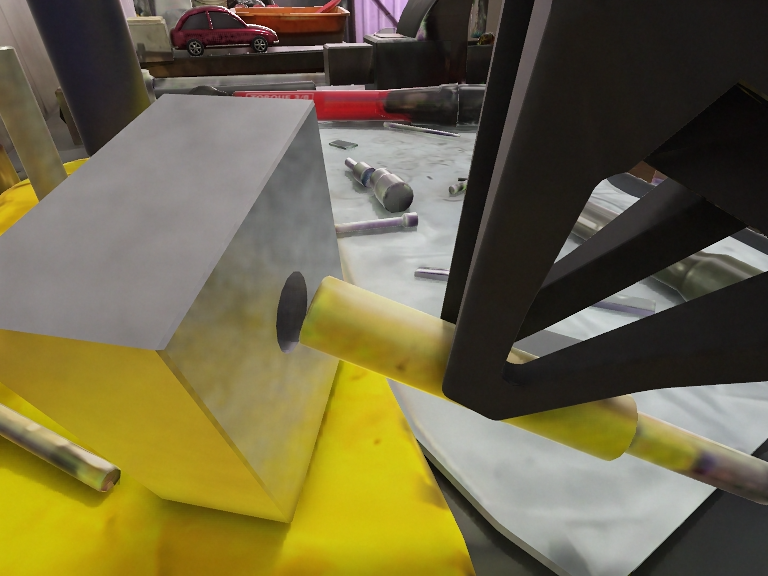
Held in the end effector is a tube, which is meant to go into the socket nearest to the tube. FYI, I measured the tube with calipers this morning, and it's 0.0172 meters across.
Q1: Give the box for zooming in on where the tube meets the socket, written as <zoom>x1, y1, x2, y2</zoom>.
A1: <zoom>180, 180, 450, 450</zoom>
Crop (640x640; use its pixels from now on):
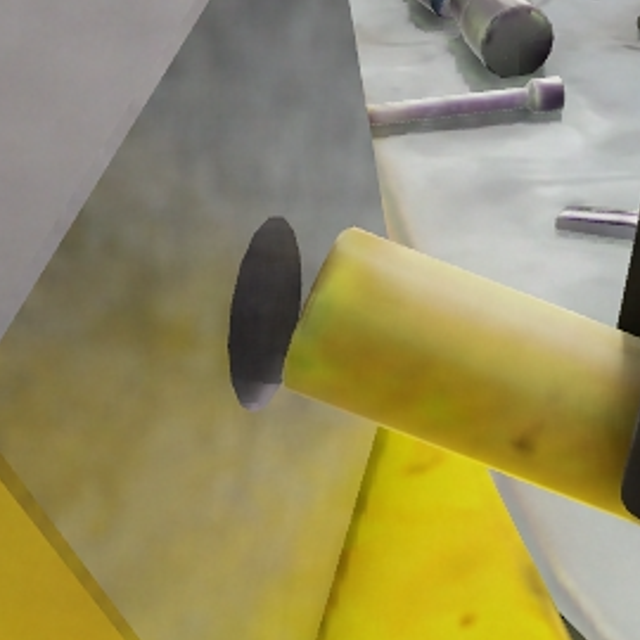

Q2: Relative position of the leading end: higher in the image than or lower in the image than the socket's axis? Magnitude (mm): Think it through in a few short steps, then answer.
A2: Leading end at (314, 305), socket at (268, 313)
Gap along the axis ≈ 4.0 mm
Pushed straight in, it lands at (275, 300)
Its miss has a component of 13.4 px up in the image
Scale that way ≈ 10.13 px/mm
Offset = 13.4 / 10.13 = 1.3 mm
Answer: higher, 1.3 mm

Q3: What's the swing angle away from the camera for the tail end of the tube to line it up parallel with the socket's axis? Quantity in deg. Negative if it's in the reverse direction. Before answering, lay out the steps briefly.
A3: If it were straight, the tube would be seen about 72° from end-on
It's seen about 84° from end-on
Its tail end leans 84 - 72 = 12° away from the camera, so its leading end points towards the camera
Answer: -12

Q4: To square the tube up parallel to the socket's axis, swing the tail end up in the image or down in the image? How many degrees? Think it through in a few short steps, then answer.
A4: Leading end at (314, 305)
20 mm back along its center line: (502, 378)
If it were straight, that would be at (513, 328)
The difference has a component of 51.0 px down in the image
At about 10.24 px/mm, that's 51.0 / 10.24 = 5.0 mm
Its tail end leans asin(5.0 / 20) = 14° that way, so its leading end points up in the image
Answer: up, 14 degrees

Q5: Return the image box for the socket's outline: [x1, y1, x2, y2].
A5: [227, 216, 302, 410]

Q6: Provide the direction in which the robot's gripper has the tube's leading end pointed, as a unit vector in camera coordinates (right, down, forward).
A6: [-0.93, -0.36, -0.02]

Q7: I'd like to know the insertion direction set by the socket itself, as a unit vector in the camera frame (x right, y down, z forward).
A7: [-0.98, -0.10, 0.15]

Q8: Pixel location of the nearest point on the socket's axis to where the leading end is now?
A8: (307, 318)

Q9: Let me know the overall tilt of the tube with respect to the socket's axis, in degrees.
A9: 18 degrees
